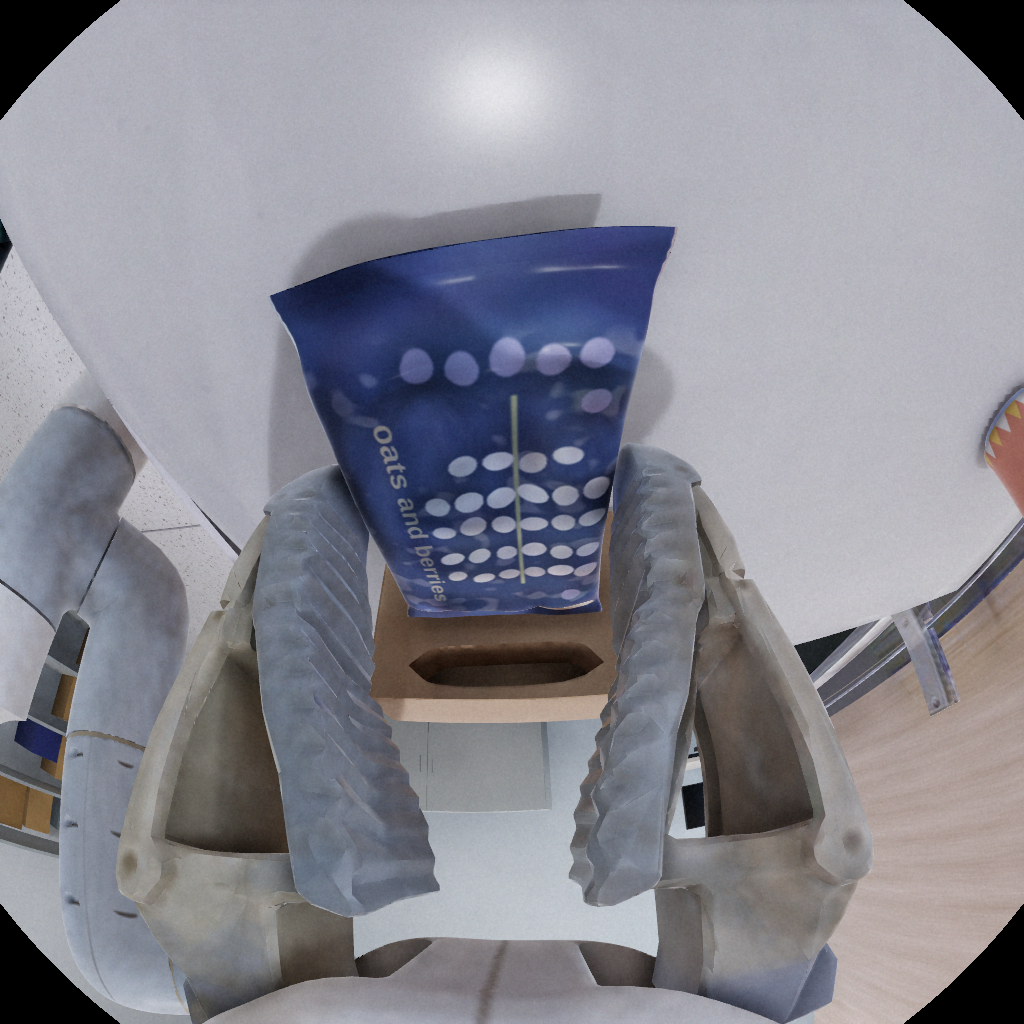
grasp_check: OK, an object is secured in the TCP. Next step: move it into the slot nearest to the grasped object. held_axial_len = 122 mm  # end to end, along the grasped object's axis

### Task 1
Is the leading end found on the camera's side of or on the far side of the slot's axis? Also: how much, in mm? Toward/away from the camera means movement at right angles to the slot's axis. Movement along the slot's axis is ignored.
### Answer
Far side, 14.6 mm
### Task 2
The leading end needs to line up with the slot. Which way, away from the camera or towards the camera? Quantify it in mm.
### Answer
Towards, 14.6 mm
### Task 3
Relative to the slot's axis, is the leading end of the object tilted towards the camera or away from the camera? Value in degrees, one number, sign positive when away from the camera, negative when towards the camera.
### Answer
0.4
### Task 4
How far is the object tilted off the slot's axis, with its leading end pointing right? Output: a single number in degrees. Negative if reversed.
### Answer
0.6
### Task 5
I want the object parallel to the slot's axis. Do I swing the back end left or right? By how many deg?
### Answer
Right, 0.6°
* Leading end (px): (503, 616)
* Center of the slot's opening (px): (505, 664)
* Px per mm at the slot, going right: 2.9
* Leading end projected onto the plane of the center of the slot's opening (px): (505, 626)
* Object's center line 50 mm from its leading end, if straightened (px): (492, 526)
